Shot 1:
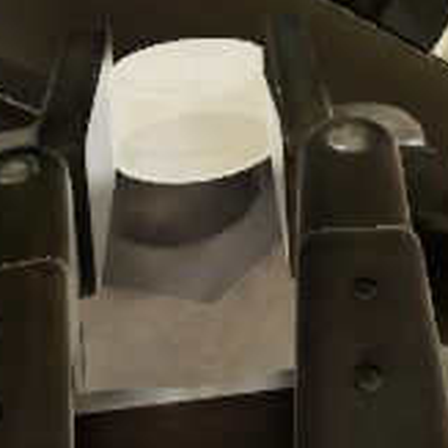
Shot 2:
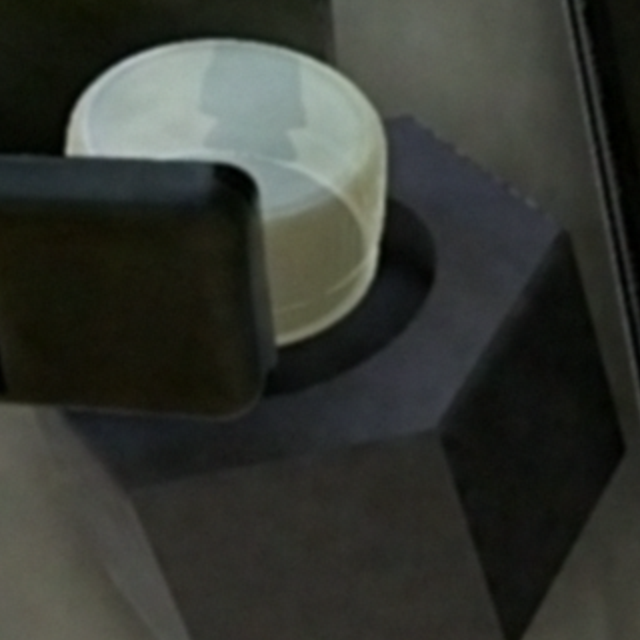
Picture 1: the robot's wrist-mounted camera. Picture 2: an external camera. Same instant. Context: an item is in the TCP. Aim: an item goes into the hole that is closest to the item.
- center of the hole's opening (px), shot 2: (279, 287)
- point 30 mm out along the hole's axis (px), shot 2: (182, 12)
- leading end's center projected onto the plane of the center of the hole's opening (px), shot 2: (247, 315)
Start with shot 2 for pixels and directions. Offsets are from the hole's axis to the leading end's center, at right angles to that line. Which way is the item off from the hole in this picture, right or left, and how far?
Left, 4 mm
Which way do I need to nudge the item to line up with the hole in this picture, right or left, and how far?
Right, 4 mm
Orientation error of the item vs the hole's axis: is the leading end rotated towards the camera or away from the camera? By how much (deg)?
7° away
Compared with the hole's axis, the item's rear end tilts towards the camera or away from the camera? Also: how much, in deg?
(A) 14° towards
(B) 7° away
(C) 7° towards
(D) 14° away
C
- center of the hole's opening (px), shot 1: (176, 175)
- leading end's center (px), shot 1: (195, 143)
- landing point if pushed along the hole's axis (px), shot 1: (197, 183)
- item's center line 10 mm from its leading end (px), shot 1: (191, 81)
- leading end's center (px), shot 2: (221, 245)
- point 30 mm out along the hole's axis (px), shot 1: (167, 19)
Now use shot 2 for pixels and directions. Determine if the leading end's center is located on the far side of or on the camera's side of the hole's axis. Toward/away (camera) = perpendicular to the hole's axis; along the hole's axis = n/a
camera's side
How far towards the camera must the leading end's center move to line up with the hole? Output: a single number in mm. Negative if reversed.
-2
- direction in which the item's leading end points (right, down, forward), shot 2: [-0.04, 0.80, 0.60]
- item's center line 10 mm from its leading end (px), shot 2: (226, 154)
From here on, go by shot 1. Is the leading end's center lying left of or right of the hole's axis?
right
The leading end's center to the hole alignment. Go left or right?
left
